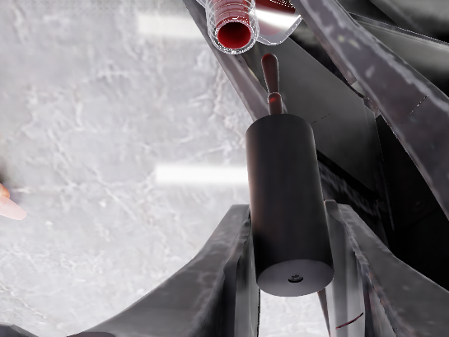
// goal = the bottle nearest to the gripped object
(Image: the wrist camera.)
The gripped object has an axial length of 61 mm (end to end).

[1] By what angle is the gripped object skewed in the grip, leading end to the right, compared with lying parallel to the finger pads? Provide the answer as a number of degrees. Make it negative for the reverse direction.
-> -4
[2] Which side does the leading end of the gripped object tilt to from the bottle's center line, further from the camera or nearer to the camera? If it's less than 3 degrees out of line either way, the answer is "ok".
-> ok
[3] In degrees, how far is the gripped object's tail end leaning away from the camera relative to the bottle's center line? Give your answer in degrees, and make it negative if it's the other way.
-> 1
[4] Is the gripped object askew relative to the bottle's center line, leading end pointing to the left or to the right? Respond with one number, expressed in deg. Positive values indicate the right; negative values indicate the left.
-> 1
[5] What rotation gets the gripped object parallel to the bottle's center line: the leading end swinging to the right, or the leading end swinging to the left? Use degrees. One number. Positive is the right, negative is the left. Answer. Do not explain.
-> -1
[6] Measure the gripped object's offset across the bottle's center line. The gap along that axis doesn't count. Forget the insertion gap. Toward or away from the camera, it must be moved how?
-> Toward the camera
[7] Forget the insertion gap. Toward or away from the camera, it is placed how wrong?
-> Too far away from the camera
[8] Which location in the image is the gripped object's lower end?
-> (269, 57)
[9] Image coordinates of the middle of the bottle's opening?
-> (234, 35)
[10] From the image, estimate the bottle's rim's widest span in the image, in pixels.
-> 32 px
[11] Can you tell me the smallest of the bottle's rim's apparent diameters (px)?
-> 26 px
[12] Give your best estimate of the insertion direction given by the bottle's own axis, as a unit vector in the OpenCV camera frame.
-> [-0.13, -0.82, 0.55]
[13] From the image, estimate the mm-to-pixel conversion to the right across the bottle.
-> 4.4
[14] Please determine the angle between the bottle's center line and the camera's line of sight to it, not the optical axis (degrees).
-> 39 degrees
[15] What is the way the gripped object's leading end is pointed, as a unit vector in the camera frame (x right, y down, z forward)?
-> [-0.11, -0.84, 0.54]
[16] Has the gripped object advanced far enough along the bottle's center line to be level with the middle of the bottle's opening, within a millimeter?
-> yes
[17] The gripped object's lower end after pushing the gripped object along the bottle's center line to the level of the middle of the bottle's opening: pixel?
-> (268, 56)
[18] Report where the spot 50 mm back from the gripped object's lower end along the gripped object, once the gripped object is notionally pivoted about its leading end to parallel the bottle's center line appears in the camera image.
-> (292, 228)
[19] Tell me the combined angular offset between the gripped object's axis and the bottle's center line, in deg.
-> 1 degree
